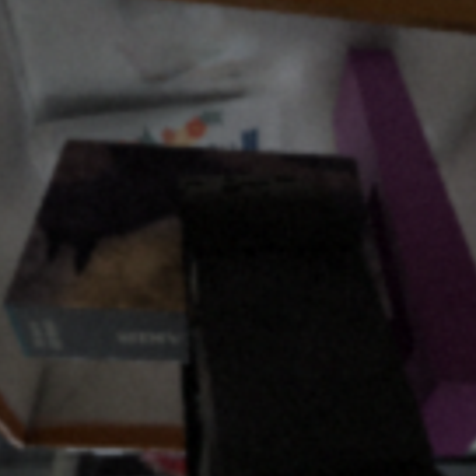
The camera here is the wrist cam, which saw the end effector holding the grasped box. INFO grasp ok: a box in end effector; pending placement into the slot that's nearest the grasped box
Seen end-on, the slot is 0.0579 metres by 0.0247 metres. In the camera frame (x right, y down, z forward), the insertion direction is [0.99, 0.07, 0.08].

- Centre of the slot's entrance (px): (380, 278)
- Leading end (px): (363, 251)
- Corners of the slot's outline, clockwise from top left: (374, 179), (415, 346), (388, 397), (357, 232)
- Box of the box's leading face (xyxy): [341, 155, 395, 366]
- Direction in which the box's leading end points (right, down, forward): [0.99, 0.06, 0.10]
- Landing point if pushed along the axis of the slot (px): (385, 253)
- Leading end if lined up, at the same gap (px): (358, 277)
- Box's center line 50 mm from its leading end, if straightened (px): (184, 241)
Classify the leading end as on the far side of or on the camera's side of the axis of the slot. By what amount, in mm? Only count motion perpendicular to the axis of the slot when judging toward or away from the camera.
Can't tell exactly from this view: probably between 10.0 mm to the camera's side and 4.0 mm to the far side. A closer look or another angle would help.
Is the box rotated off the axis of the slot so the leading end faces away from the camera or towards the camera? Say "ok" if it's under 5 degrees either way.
ok
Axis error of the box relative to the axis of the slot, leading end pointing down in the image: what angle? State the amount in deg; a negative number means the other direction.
-1
